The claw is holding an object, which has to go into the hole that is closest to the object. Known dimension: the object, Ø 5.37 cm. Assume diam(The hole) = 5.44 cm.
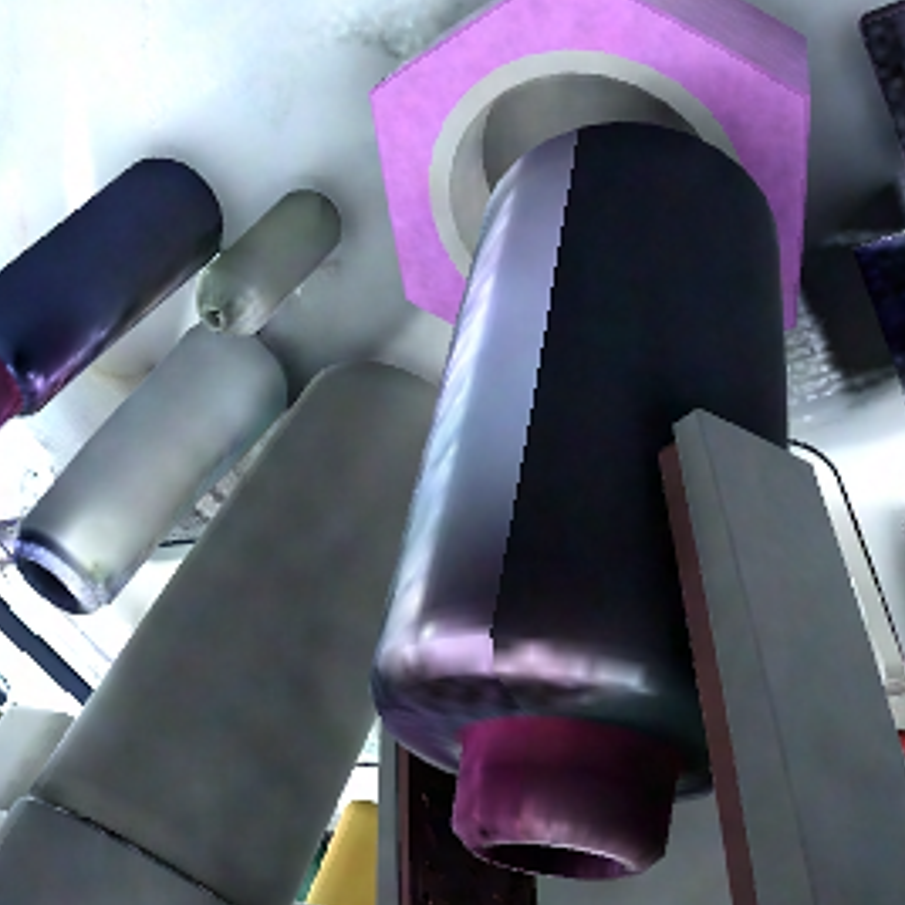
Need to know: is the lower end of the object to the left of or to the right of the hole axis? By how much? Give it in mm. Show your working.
Leading end at [630, 241], hole at [584, 209]
Gap along the axis ≈ 6.8 mm
Pushed straight in, it lands at [636, 224]
Its miss has a component of 53.4 px to the right
Scale that way ≈ 5.29 px/mm
Offset = 53.4 / 5.29 = 10.1 mm
So: 10.1 mm right
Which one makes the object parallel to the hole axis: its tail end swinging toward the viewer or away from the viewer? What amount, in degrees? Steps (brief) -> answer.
Leading end at [630, 241]
50 mm back along its center line: [608, 454]
If it were straight, that would be at [566, 418]
The difference has a component of 21.3 px away from the viewer
At about 5.27 px/mm, that's 21.3 / 5.27 = 4.0 mm
Its tail end leans asin(4.0 / 50) = 5° that way, so its leading end points toward the viewer
So: 5° toward
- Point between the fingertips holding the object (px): [578, 558]
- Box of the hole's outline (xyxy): [449, 73, 727, 328]
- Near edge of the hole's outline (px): [633, 83]
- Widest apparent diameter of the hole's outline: 285 px
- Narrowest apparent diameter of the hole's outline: 248 px
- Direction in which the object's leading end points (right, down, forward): [0.14, -0.62, 0.77]
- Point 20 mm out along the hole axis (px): [559, 262]
